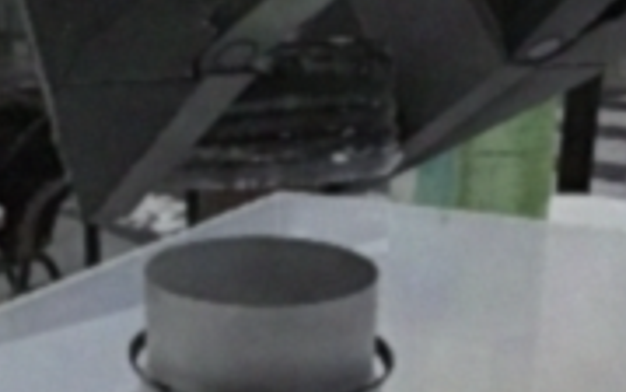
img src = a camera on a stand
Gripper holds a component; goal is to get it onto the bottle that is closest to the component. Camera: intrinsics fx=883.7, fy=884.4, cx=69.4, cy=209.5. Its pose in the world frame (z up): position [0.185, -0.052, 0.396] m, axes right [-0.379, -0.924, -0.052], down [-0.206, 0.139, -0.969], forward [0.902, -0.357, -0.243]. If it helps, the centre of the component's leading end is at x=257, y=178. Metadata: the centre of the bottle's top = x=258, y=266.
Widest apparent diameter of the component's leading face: 274 px
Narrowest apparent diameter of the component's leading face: 18 px
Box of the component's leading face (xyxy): [125, 168, 399, 190]
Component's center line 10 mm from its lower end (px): x=254, y=108
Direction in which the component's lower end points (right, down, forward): [0.07, 0.99, 0.09]
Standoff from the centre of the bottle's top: 13.3 mm
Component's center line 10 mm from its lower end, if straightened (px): x=257, y=108
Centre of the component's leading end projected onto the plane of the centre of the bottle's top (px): x=257, y=266
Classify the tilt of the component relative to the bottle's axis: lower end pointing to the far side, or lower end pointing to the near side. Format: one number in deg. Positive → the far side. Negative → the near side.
-8.6
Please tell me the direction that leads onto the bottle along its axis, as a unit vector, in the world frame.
[0.00, 0.00, -1.00]
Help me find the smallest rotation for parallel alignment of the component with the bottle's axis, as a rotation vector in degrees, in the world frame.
[-3, -9, 0]
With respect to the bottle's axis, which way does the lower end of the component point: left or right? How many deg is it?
Right, 2.6 degrees
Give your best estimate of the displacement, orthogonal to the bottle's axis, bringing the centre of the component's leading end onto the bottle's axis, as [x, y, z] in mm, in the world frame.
[-0.1, 0.0, 0.0]
